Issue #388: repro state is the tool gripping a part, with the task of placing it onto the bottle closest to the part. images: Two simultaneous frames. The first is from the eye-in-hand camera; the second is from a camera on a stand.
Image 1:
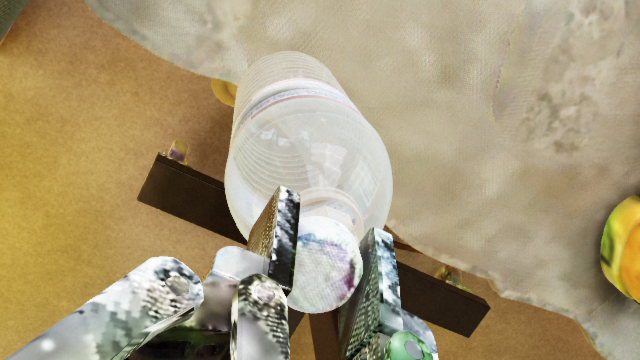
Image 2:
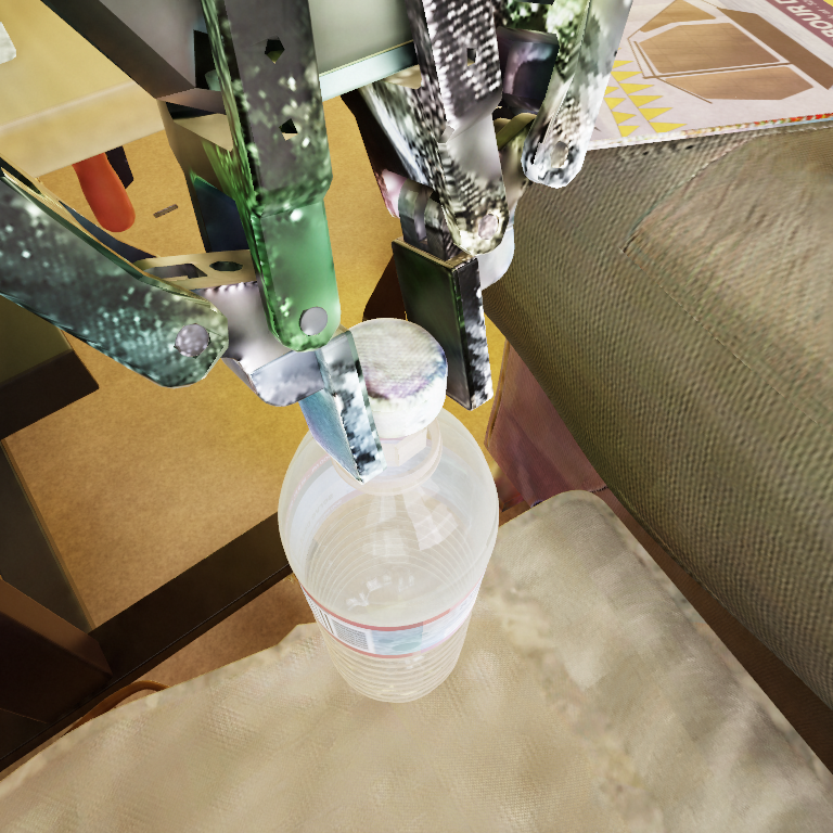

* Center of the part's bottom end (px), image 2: x=387, y=389
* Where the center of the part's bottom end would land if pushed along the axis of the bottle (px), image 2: x=387, y=396
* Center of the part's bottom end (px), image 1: x=313, y=257
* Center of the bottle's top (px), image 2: x=384, y=411
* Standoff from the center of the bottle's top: 0.28 cm
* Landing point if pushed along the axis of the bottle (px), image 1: x=312, y=252
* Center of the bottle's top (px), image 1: x=326, y=248
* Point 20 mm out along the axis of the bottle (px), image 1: x=335, y=284
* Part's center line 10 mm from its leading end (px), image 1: x=317, y=274
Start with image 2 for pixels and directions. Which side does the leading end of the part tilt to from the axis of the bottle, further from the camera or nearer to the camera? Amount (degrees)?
Further, 0.6°
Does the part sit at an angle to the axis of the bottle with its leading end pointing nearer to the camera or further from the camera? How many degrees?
Further, 0.6°
